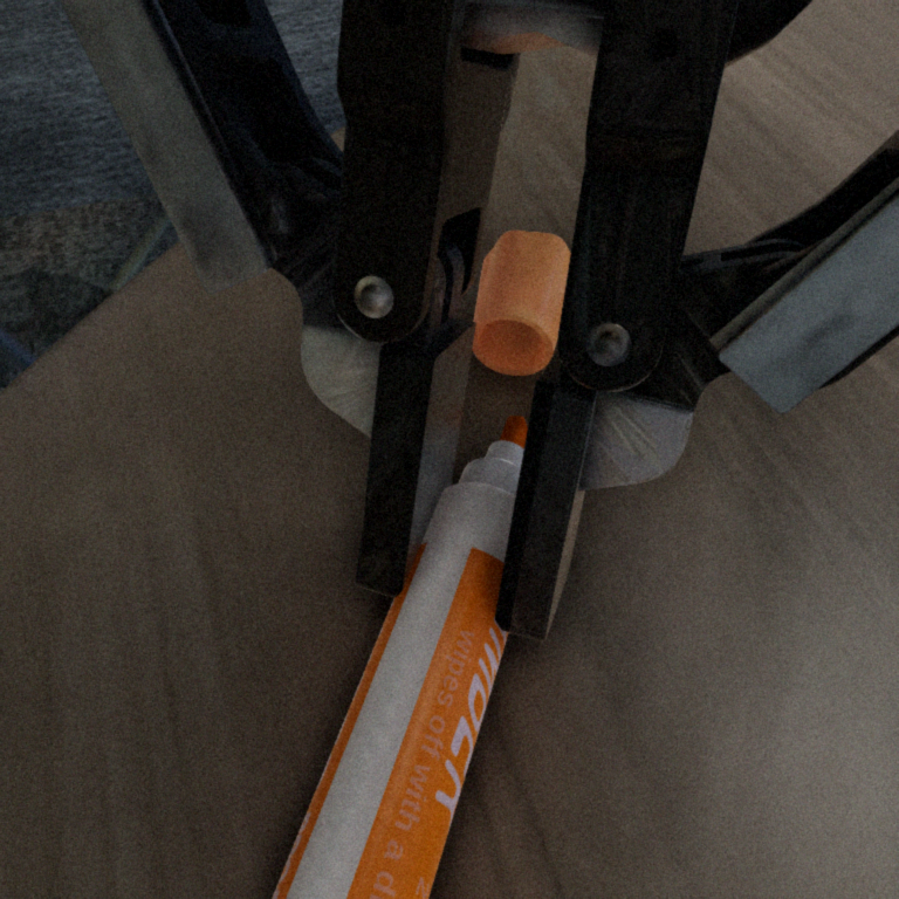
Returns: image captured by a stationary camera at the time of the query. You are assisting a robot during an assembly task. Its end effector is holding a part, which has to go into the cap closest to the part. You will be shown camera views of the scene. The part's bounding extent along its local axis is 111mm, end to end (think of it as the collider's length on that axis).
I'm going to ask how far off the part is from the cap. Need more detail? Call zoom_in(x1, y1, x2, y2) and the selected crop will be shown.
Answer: zoom_in(300, 270, 680, 650)
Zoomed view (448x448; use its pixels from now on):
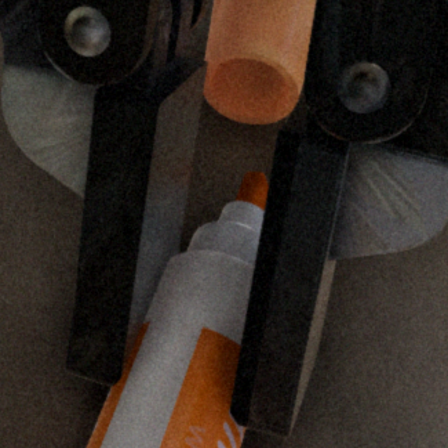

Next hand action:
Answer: Tilt the part's tail end 5° right, pivoting on its leading end. Shift the part 4.8 mm left. Then guide it straight in.

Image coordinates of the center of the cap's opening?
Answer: (248, 90)

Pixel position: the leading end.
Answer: (258, 180)

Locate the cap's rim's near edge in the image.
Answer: (255, 60)

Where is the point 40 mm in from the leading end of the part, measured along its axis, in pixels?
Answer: (174, 419)

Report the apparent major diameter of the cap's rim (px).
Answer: 81 px

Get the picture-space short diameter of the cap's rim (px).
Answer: 57 px

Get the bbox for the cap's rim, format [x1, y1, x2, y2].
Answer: [209, 59, 289, 119]

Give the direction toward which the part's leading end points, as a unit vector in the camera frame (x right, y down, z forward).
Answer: [0.31, -0.76, 0.58]

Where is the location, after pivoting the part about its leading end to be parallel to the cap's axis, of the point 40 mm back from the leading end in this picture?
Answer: (199, 426)

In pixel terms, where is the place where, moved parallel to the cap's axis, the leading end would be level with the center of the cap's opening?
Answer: (277, 103)
